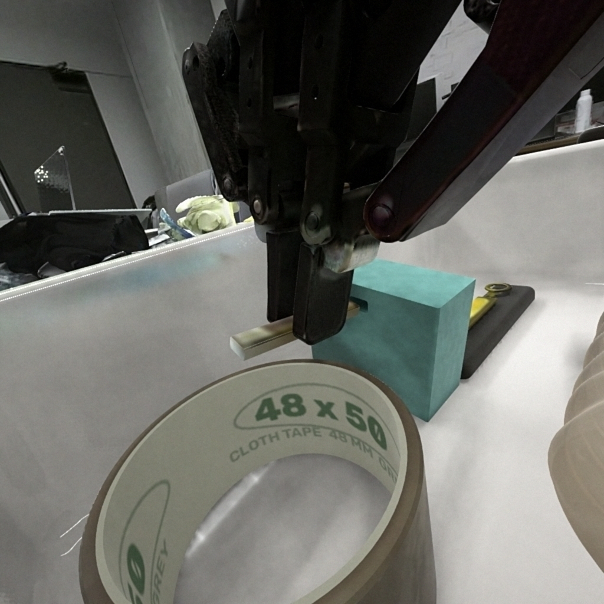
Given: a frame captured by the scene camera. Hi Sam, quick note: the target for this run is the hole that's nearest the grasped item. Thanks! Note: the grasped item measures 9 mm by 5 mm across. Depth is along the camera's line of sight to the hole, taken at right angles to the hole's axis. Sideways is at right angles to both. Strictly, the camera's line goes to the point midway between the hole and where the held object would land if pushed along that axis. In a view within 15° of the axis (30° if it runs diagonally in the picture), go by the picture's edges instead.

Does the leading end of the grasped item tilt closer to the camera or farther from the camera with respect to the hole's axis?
farther

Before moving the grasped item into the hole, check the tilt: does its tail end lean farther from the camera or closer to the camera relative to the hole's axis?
closer

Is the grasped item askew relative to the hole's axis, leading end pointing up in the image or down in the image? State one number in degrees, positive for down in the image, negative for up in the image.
7

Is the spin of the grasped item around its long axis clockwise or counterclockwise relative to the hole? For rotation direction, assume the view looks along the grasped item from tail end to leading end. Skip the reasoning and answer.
clockwise

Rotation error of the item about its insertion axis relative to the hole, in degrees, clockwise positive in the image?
+11

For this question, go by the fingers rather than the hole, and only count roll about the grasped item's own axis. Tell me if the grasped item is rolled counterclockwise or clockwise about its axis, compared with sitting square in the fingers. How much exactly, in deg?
6° clockwise

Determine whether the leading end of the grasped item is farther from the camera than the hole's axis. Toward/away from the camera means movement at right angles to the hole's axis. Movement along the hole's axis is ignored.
no

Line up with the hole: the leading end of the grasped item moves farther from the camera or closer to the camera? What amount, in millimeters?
1.3 mm farther

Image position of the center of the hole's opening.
(358, 304)

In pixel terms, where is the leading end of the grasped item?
(351, 306)

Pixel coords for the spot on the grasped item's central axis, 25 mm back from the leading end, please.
(311, 320)

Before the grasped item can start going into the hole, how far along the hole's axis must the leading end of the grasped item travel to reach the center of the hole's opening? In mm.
5.5 mm

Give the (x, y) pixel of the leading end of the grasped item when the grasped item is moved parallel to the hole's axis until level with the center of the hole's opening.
(359, 301)

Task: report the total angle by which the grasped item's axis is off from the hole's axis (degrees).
10
